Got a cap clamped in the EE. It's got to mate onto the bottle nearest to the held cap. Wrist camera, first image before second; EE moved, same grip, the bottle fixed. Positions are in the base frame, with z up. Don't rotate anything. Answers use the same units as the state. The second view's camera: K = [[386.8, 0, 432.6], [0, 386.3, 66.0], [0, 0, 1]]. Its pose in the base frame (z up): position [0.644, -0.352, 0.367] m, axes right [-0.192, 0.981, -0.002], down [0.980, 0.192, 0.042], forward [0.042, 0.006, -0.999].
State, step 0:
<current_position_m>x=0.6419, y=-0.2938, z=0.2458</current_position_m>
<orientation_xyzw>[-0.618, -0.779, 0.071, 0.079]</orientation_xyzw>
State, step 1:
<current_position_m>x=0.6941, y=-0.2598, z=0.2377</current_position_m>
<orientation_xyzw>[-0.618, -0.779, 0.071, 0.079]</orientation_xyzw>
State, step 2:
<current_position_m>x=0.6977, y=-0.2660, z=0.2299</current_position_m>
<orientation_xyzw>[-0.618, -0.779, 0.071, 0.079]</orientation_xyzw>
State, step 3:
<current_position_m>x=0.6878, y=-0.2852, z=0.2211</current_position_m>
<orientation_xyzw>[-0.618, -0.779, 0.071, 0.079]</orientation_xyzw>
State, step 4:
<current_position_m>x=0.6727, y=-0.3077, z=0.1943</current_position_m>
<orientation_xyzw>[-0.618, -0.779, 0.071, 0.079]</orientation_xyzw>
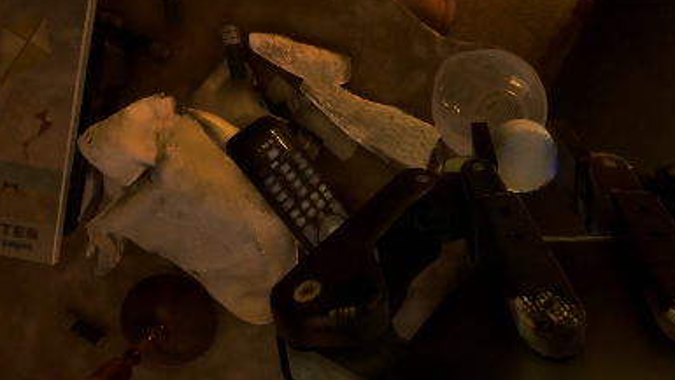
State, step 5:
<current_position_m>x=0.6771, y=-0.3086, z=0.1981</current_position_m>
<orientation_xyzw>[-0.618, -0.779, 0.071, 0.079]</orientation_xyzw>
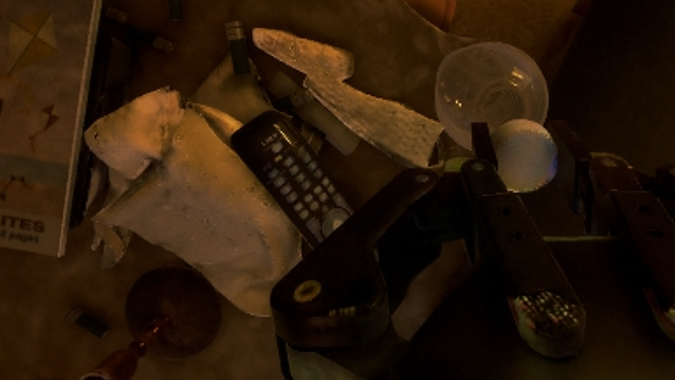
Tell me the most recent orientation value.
[-0.618, -0.779, 0.071, 0.079]

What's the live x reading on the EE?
0.6771 m
